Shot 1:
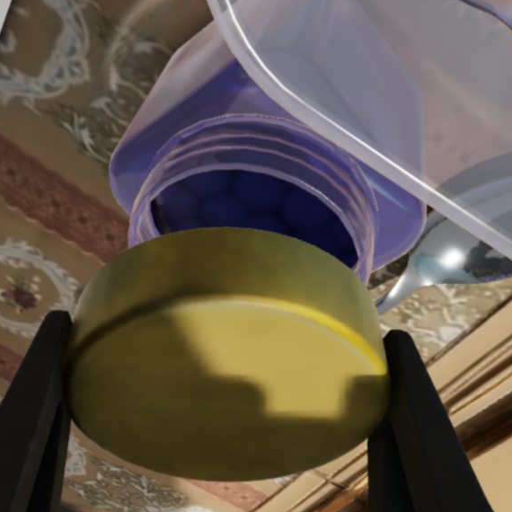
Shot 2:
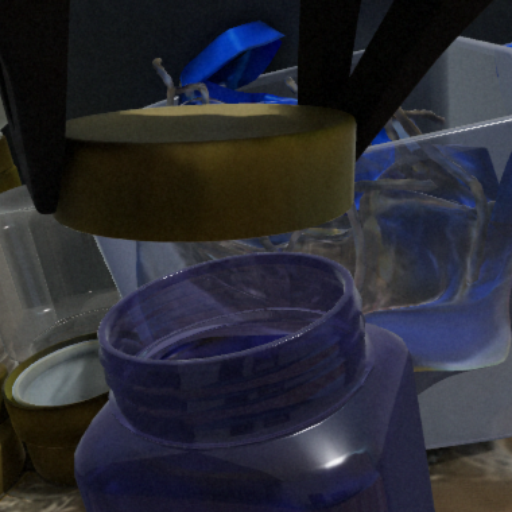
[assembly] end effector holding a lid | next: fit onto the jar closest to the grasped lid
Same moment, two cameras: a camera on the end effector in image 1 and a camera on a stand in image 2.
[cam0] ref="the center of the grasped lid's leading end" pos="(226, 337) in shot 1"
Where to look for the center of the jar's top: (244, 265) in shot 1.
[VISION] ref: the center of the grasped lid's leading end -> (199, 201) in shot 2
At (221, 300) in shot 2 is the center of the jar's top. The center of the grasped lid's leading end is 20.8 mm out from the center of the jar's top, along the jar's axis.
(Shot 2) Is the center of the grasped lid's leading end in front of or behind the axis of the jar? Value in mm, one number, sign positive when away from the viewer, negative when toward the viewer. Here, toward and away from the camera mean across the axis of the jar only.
+0.4

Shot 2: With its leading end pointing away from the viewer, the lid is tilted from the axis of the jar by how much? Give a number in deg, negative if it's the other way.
-1

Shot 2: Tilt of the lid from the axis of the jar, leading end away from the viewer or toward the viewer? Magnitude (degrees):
Toward, 1°
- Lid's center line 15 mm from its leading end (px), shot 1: (225, 405)
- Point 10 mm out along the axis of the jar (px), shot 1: (235, 298)
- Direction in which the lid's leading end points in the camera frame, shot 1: [0.02, -0.70, 0.71]
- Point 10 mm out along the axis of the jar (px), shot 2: (210, 254)
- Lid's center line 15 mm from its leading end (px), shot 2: (197, 122)
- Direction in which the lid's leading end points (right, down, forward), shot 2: [0.05, 0.95, 0.31]
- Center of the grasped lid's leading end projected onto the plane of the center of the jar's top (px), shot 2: (222, 299)
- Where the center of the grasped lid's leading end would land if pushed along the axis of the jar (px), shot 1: (246, 265)
